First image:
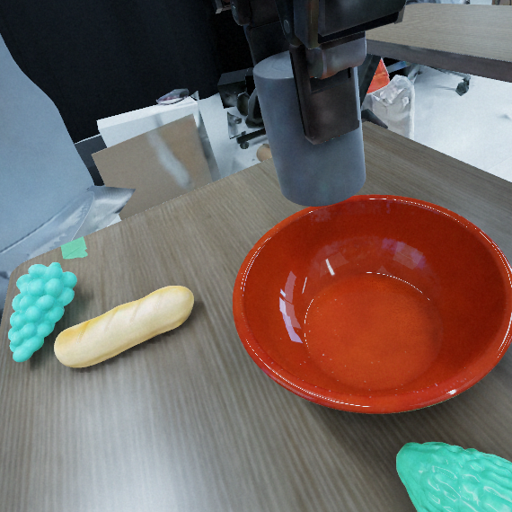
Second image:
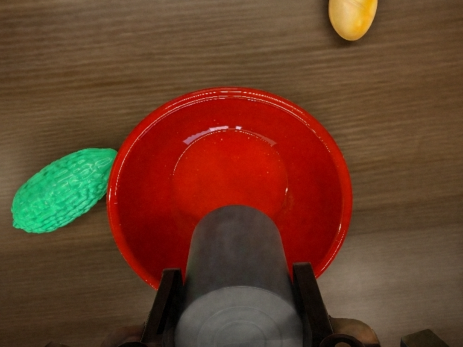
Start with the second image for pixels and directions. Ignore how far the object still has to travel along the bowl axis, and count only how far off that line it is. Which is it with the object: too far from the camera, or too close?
Too close to the camera, 14.7 mm.
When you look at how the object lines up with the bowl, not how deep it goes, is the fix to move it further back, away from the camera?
Yes
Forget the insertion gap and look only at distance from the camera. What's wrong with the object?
Too close to the camera.
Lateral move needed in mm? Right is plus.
-3.3 mm
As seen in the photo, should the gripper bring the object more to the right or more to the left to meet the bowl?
It should bring it more to the left.
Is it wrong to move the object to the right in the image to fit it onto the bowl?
Yes
